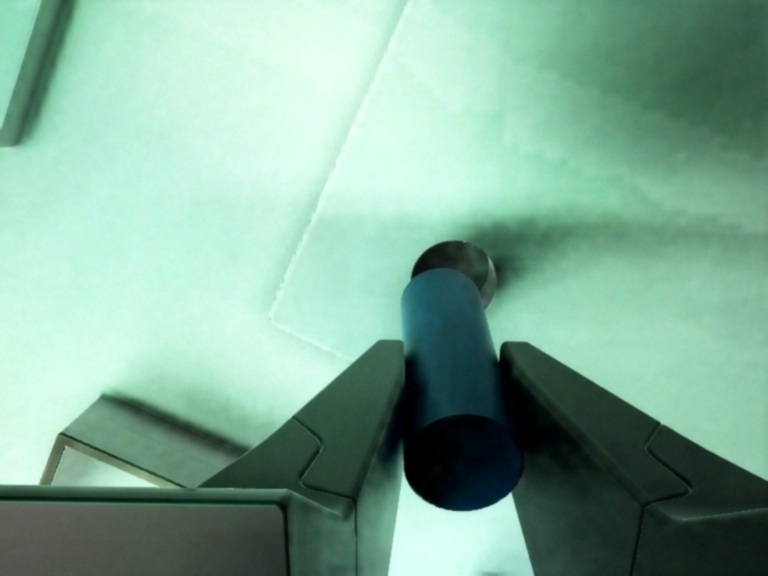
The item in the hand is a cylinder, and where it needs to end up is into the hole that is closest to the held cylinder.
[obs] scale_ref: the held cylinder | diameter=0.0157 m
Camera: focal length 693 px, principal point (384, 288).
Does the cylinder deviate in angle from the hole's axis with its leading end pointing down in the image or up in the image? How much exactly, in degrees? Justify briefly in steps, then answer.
Leading end at (440, 304)
30 mm back along its center line: (452, 387)
If it were straight, that would be at (447, 357)
The difference has a component of 31.2 px down in the image
At about 6.1 px/mm, that's 31.2 / 6.1 = 5.1 mm
Its rear end leans asin(5.1 / 30) = 10° that way, so its leading end points up in the image
So: Up, 10 degrees

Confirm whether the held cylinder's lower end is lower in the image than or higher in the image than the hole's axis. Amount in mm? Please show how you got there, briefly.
Leading end at (440, 304), hole at (453, 282)
Gap along the axis ≈ 4.1 mm
Pushed straight in, it lands at (439, 298)
Its miss has a component of 16.6 px down in the image
Scale that way ≈ 4.85 px/mm
Offset = 16.6 / 4.85 = 3.4 mm
So: Lower, 3.4 mm

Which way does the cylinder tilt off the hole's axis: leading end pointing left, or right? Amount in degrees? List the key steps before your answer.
Leading end at (440, 304)
30 mm back along its center line: (452, 387)
If it were straight, that would be at (447, 357)
The difference has a component of 6.1 px right
At about 6.52 px/mm, that's 6.1 / 6.52 = 0.9 mm
Its rear end leans asin(0.9 / 30) = 2° that way, so its leading end points left
So: Left, 2 degrees

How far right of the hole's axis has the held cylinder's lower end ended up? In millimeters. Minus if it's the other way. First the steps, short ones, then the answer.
Leading end at (440, 304), hole at (453, 282)
Gap along the axis ≈ 4.1 mm
Pushed straight in, it lands at (439, 298)
Its miss has a component of 13.3 px left
Scale that way ≈ 5.03 px/mm
Offset = 13.3 / 5.03 = 2.6 mm
So: -2.6

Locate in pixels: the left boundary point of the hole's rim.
(410, 281)

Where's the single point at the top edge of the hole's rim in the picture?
(454, 240)

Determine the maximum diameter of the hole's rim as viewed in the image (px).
85 px

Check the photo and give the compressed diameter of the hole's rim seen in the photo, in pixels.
81 px

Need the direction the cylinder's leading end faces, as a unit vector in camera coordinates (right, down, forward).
[0.01, -0.41, 0.91]

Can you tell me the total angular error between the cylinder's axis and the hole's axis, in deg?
10 degrees

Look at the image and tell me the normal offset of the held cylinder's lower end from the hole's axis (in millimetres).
4.3 mm
